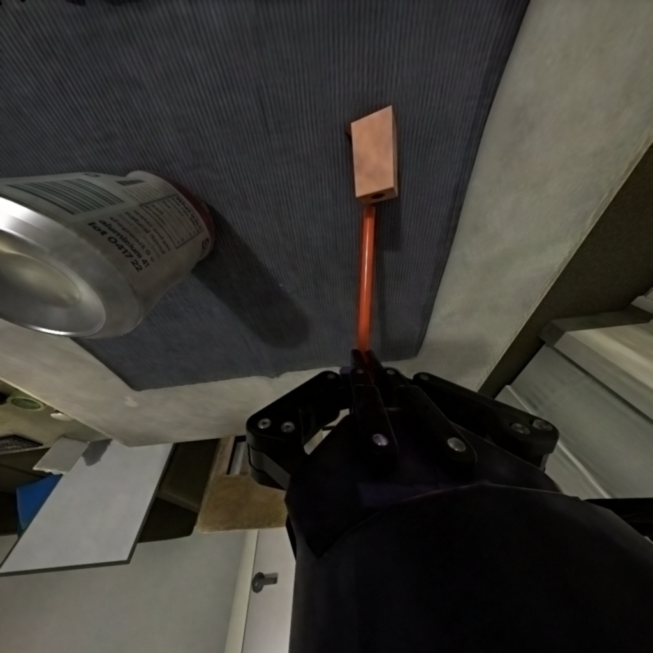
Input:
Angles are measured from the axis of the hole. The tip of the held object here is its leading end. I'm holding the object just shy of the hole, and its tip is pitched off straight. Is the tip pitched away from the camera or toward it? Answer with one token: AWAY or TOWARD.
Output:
AWAY
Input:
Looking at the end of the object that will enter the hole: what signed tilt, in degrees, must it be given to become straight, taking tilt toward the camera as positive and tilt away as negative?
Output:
10°
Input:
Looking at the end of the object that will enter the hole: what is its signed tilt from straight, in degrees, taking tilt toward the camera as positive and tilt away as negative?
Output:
-10°
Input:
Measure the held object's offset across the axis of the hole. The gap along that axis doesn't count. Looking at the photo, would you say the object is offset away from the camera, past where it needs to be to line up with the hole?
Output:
Yes
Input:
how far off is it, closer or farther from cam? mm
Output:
farther, 20 mm
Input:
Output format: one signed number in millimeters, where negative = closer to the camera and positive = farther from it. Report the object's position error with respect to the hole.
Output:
20
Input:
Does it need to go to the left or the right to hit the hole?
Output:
right
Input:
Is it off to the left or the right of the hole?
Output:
left
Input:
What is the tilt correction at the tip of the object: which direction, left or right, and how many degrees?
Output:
Left, 6°
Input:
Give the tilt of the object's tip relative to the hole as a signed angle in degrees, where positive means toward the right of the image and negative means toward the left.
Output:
+6°
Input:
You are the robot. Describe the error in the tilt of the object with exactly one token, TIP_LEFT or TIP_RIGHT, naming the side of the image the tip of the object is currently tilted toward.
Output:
TIP_RIGHT
